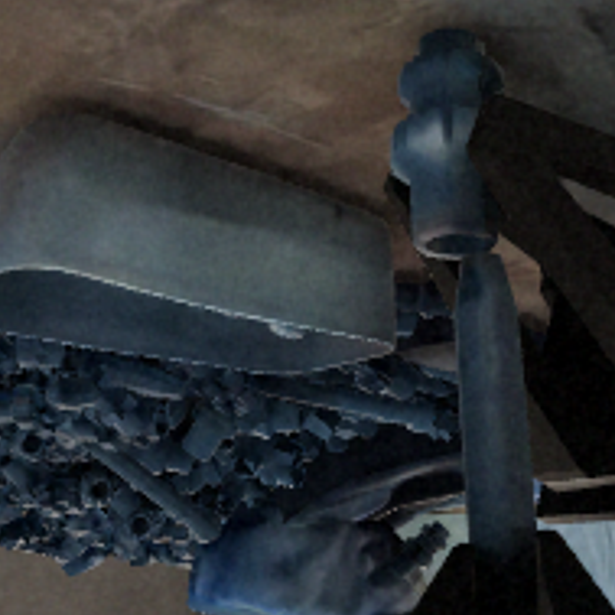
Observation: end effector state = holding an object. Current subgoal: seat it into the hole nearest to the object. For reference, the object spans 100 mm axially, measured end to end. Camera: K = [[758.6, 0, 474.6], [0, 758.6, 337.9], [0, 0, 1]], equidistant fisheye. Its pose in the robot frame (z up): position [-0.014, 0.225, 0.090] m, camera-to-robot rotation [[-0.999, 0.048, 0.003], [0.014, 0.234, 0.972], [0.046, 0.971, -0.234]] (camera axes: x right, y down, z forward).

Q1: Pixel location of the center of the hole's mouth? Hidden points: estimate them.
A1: [455, 244]
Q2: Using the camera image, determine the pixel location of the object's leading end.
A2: [481, 259]
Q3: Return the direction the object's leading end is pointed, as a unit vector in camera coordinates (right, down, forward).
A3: [-0.07, -0.97, 0.25]
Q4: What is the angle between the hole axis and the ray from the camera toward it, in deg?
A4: 69°
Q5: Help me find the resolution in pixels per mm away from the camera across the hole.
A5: 2.0
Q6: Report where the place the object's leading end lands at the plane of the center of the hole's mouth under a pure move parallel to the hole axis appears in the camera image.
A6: [479, 231]
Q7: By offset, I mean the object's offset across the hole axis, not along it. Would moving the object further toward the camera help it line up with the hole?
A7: No
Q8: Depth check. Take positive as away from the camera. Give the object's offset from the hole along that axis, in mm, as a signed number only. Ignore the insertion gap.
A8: -6.0
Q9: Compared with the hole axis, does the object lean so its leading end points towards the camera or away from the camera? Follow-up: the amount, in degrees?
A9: Away, 1°
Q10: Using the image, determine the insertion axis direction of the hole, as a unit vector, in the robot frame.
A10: [0.00, 0.00, -1.00]
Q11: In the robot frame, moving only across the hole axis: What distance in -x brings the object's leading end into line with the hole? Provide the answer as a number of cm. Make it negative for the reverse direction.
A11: -0.42
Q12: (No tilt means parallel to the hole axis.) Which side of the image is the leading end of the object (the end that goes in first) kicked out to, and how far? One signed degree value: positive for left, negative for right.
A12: 2°
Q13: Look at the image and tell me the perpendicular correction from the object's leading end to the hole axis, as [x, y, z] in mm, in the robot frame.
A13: [4.2, 6.0, 0.0]
